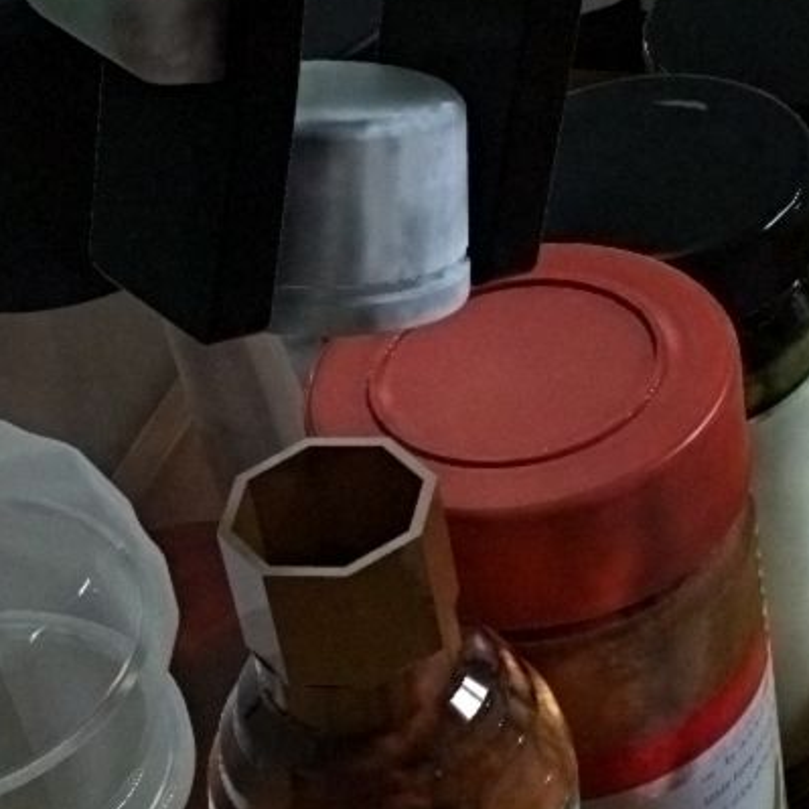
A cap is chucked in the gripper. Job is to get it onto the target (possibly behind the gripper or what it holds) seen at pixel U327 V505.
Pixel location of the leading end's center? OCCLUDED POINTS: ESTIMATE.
(320, 291)

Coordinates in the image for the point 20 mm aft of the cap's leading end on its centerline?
(325, 92)

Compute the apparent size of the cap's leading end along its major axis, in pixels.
296 px

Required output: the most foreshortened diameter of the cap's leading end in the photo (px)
90 px

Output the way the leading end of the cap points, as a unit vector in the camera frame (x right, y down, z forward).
[0.01, 0.90, 0.44]

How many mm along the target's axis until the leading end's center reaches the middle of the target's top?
30.0 mm

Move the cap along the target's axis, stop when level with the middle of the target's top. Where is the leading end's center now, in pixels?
(368, 517)

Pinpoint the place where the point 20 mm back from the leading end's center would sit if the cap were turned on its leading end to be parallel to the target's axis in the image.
(284, 122)

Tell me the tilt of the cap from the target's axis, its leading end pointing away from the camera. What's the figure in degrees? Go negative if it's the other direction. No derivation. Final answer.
-17

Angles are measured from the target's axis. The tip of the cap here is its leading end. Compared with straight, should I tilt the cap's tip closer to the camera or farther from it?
Farther from the camera.

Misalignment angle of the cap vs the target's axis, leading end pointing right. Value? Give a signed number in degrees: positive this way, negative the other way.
-13

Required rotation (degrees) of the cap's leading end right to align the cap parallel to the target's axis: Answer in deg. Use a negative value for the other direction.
13

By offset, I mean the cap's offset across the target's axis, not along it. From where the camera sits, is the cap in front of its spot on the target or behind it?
in front
